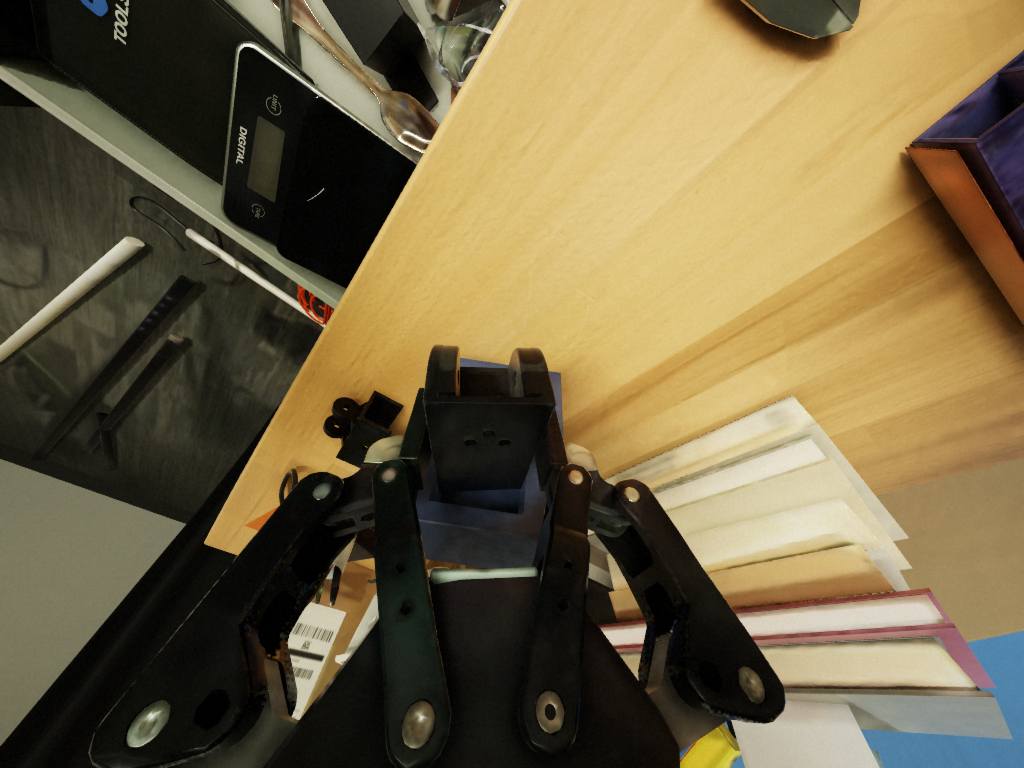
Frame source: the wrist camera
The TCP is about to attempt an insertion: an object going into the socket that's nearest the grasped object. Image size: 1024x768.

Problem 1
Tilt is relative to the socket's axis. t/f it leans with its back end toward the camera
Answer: true

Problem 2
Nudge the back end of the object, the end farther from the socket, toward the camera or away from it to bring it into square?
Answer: Away from it

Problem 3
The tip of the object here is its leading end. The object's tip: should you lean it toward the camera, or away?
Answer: toward

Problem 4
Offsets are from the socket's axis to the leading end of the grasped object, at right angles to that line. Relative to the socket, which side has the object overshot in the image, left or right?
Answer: Left

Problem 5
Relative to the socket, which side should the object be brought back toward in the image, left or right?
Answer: Right

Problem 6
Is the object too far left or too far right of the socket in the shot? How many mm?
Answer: Left, 3 mm

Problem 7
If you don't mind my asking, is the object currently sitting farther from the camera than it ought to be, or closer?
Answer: farther

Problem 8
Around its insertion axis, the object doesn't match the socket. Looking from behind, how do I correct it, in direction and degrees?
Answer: Clockwise by 11°

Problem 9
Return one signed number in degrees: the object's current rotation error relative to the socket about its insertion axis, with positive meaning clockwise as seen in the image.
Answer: -11

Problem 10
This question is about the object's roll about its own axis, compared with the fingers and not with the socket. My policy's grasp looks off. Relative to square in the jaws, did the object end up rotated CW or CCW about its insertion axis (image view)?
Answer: CCW

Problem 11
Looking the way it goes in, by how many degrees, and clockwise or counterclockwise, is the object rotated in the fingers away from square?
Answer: It's rotated 3° counterclockwise away from square.

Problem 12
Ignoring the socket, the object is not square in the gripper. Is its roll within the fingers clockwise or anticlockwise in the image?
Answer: Anticlockwise
